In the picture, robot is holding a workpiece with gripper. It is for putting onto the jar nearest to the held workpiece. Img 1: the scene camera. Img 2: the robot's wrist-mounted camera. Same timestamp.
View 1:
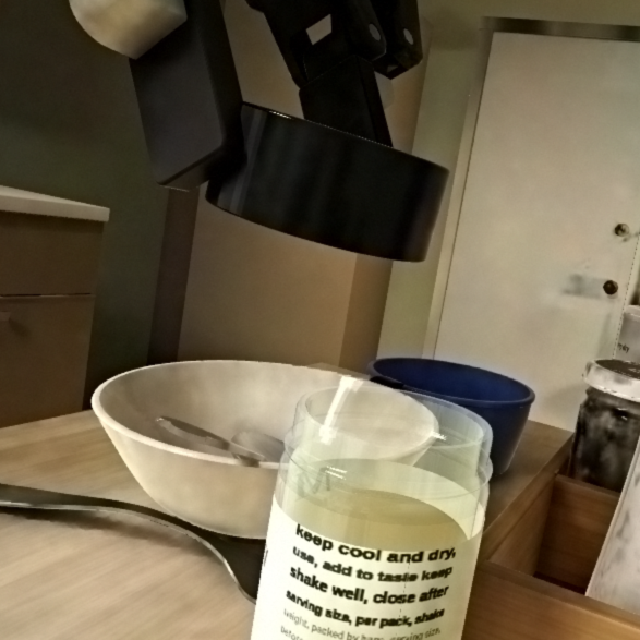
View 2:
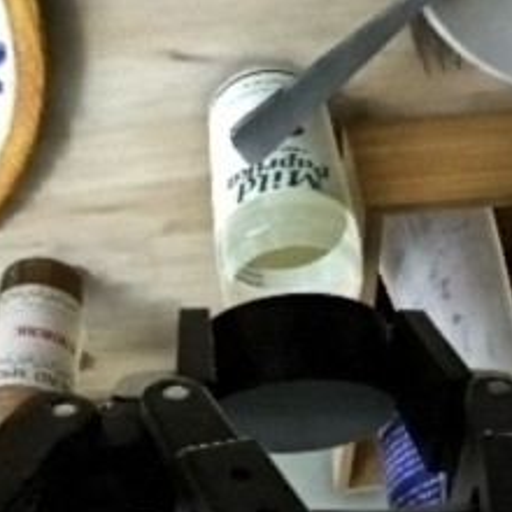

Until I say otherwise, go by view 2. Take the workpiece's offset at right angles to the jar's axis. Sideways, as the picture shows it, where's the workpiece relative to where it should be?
Too far left
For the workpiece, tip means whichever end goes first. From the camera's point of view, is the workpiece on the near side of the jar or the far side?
The near side.
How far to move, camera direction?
24.9 mm away from the camera.
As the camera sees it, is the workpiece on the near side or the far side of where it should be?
the near side
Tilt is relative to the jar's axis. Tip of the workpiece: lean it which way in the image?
Left
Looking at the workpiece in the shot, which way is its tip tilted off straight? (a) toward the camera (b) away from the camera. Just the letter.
a
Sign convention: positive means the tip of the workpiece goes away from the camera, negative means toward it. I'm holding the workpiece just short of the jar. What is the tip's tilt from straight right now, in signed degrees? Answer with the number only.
-7
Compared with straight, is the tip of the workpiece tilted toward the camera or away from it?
The tip is tilted 7° toward the camera.
